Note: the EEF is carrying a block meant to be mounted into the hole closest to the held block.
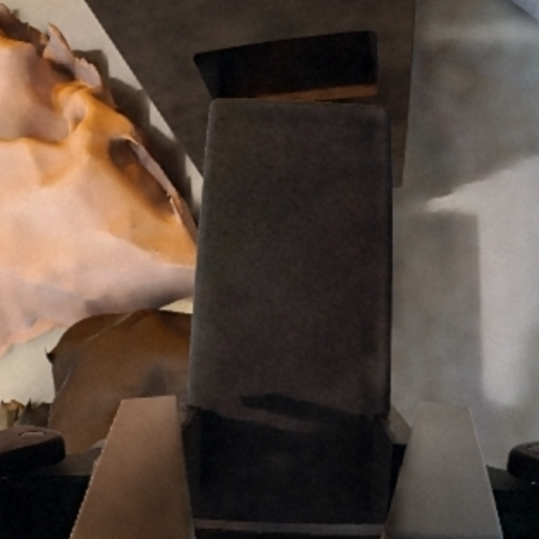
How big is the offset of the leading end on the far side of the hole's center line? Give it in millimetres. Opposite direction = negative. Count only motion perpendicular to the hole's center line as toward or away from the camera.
+8
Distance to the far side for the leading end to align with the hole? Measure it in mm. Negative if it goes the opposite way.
-8
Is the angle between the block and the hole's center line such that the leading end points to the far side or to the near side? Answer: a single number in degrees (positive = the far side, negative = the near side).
-6
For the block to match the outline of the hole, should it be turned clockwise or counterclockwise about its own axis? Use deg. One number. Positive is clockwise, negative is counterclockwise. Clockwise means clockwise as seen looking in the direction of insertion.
-9
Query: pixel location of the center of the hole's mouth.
(290, 73)
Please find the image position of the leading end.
(299, 120)
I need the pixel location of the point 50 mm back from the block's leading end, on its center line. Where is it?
(292, 288)
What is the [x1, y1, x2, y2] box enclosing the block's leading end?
[210, 95, 390, 145]
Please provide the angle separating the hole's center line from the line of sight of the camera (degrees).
51°
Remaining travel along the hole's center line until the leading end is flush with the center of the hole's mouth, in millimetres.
12 mm
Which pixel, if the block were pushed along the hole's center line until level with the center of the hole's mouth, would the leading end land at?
(297, 89)
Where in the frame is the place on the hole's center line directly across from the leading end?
(292, 105)
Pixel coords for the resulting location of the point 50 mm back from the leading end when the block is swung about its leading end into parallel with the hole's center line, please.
(309, 283)
